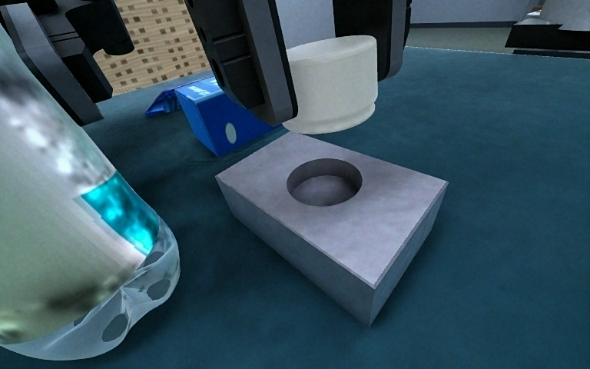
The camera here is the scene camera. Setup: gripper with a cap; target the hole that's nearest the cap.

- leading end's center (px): (326,113)
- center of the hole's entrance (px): (323,179)
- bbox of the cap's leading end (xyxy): [282, 96, 375, 134]
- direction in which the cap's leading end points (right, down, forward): [0.19, 0.77, 0.60]
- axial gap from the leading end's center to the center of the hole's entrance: 33.1 mm
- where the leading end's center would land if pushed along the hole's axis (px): (331,188)

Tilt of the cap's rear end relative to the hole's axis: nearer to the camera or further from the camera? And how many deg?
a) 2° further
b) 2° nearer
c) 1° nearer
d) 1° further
a

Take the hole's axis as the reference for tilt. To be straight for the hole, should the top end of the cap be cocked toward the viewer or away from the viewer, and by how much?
Toward the viewer, 2°

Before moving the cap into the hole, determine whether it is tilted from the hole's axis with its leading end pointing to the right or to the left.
right

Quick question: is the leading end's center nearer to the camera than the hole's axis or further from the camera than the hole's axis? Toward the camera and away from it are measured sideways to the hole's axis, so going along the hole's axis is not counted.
nearer

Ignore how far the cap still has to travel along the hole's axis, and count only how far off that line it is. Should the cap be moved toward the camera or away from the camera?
away from the camera
